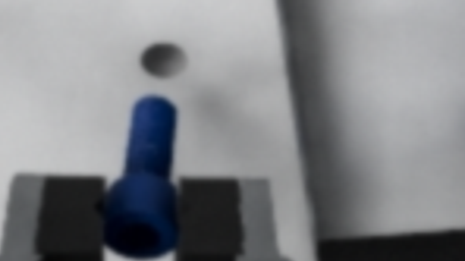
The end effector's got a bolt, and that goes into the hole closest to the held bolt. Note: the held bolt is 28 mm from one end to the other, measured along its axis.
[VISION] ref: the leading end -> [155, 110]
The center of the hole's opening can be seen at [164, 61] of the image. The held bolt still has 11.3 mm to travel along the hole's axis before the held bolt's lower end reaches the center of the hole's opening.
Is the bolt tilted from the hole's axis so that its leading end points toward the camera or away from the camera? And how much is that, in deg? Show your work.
Leading end at [155, 110]
20 mm back along its center line: [144, 196]
If it were straight, that would be at [146, 197]
The difference has a component of 1.5 px toward the camera
At about 3.86 px/mm, that's 1.5 / 3.86 = 0.4 mm
Its back end leans asin(0.4 / 20) = 1° that way, so its leading end points away from the camera
So: away, 1°
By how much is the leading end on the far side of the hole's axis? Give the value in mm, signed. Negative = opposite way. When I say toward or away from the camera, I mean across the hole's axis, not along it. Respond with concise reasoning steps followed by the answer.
Leading end at [155, 110], hole at [164, 61]
Gap along the axis ≈ 11.3 mm
Pushed straight in, it lands at [159, 67]
Its miss has a component of 6.3 px away from the camera
Scale that way ≈ 3.79 px/mm
Offset = 6.3 / 3.79 = 1.7 mm
So: 1.7
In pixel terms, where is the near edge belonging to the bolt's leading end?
[157, 94]
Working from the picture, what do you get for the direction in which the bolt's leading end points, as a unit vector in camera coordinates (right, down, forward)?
[0.02, -0.60, 0.80]
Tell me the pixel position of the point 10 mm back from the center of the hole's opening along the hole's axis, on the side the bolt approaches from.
[161, 99]
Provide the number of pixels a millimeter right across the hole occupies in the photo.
5.2
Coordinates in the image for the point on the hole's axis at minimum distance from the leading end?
[160, 104]
